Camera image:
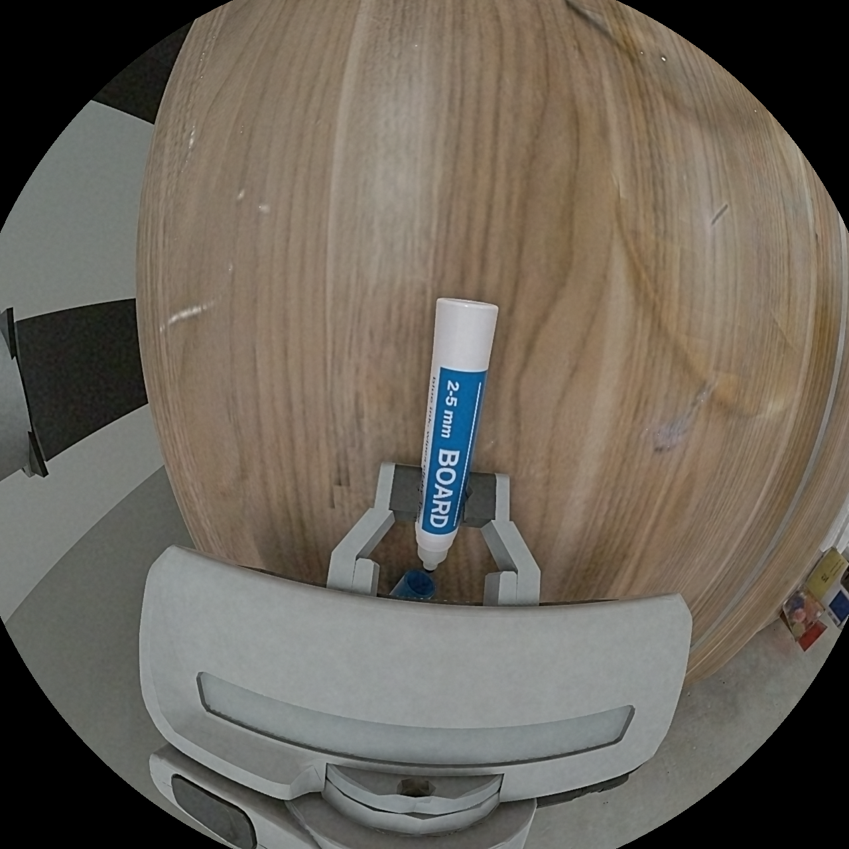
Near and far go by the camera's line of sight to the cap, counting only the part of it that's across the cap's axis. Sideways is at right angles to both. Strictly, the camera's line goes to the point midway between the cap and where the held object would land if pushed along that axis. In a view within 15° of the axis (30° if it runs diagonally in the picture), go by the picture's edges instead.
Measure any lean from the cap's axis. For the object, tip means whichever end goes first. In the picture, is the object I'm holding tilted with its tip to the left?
No
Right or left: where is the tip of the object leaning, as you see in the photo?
right
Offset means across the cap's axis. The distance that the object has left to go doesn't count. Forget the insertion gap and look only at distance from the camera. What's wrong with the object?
Too close to the camera.
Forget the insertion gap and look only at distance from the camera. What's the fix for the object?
Move it away from the camera.
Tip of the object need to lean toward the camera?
Yes
